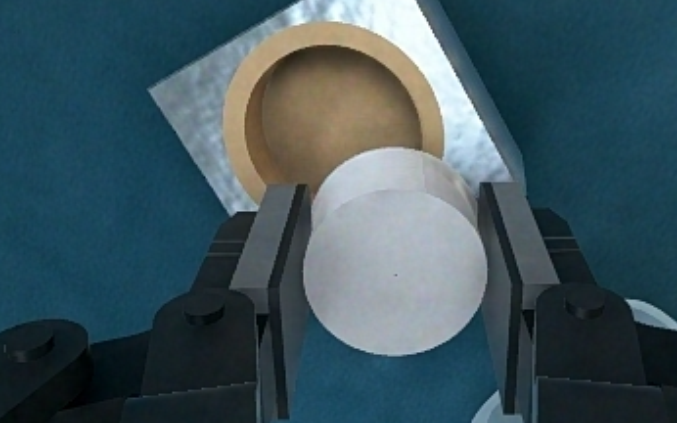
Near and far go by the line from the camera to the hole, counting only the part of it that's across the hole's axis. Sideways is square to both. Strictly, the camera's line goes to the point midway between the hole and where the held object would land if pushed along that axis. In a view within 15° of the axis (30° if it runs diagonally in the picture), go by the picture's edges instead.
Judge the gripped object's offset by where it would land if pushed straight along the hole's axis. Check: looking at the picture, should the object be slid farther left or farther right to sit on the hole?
Farther left

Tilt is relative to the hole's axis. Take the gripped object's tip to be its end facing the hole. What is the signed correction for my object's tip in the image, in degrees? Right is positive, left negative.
6.3°

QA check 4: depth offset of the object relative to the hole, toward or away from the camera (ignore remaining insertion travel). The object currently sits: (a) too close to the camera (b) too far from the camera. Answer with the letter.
b
